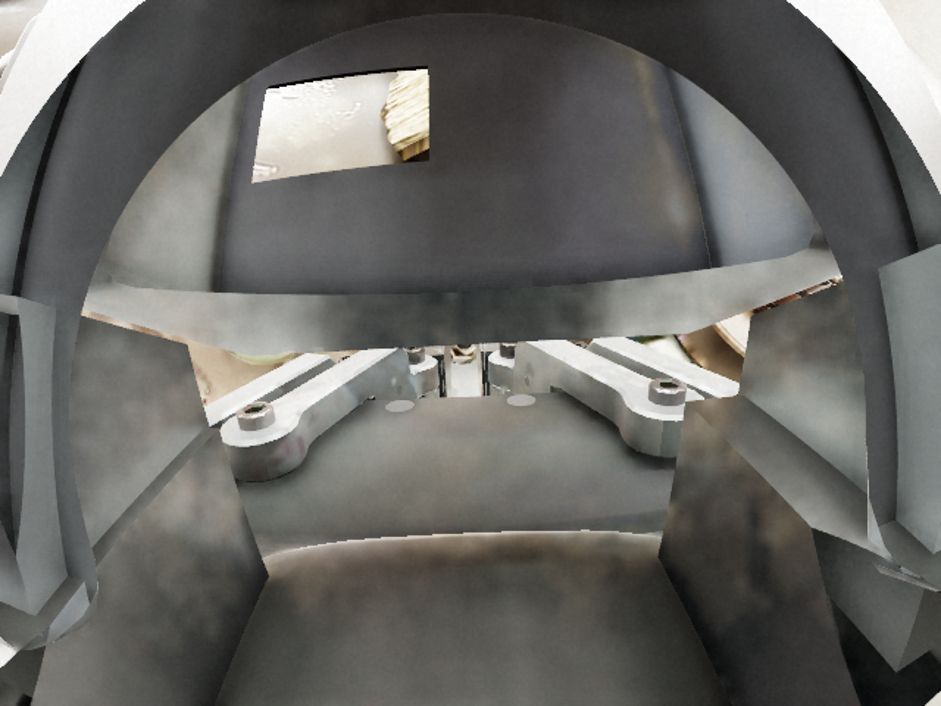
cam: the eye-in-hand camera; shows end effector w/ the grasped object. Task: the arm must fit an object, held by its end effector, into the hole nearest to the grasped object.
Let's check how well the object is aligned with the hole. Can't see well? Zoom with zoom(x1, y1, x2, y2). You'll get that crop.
zoom(410, 300, 560, 450)
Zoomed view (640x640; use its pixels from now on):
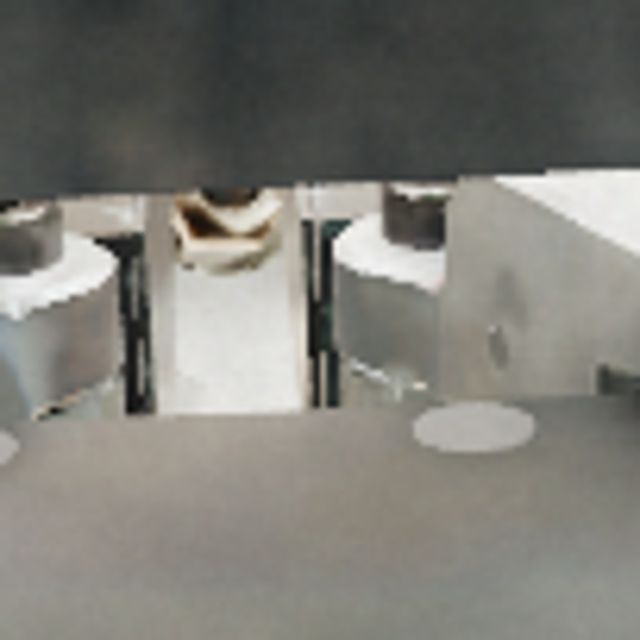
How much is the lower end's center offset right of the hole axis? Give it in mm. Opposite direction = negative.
-4.7
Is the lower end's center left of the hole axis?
yes
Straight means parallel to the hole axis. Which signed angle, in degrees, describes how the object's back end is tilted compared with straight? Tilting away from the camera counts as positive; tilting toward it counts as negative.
-16.3°
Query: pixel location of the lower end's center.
(221, 193)
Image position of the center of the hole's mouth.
(244, 302)
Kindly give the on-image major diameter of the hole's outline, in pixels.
197 px
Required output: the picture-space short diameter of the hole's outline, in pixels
180 px
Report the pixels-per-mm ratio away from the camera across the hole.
9.7
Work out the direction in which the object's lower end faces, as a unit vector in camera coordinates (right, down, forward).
[-0.09, 0.13, 0.99]
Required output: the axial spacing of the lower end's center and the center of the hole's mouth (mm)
20.6 mm
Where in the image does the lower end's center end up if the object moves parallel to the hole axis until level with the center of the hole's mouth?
(198, 284)
